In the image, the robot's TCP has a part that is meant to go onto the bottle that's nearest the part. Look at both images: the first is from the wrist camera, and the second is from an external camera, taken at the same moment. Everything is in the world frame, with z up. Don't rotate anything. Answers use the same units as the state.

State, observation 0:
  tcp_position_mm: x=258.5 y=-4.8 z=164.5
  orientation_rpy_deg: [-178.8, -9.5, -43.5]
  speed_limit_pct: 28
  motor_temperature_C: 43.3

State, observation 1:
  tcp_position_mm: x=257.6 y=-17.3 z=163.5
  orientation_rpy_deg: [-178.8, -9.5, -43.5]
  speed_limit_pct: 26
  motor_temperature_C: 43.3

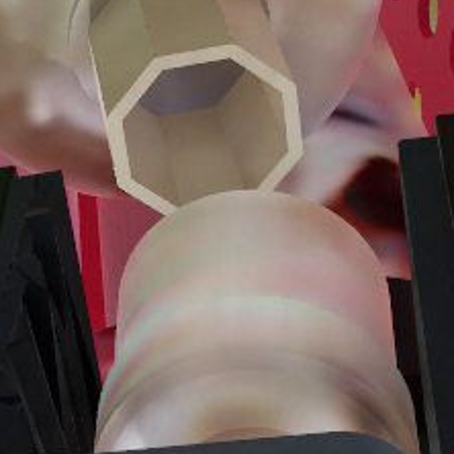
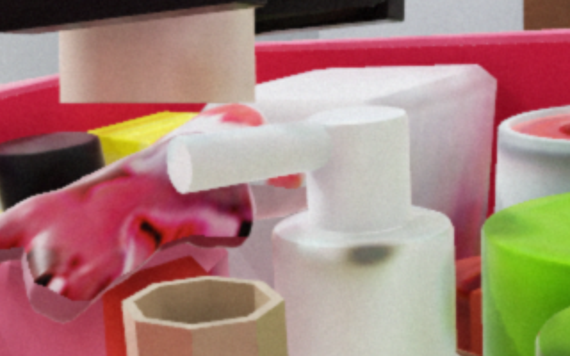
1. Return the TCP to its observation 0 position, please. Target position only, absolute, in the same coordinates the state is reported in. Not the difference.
x=258.5 y=-4.8 z=164.5

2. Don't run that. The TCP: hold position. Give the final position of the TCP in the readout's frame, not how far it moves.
x=257.6 y=-17.3 z=163.5

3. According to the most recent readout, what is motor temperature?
43.3 C

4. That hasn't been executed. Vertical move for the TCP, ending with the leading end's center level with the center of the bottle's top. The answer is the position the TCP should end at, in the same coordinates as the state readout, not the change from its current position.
x=257.6 y=-17.3 z=137.9
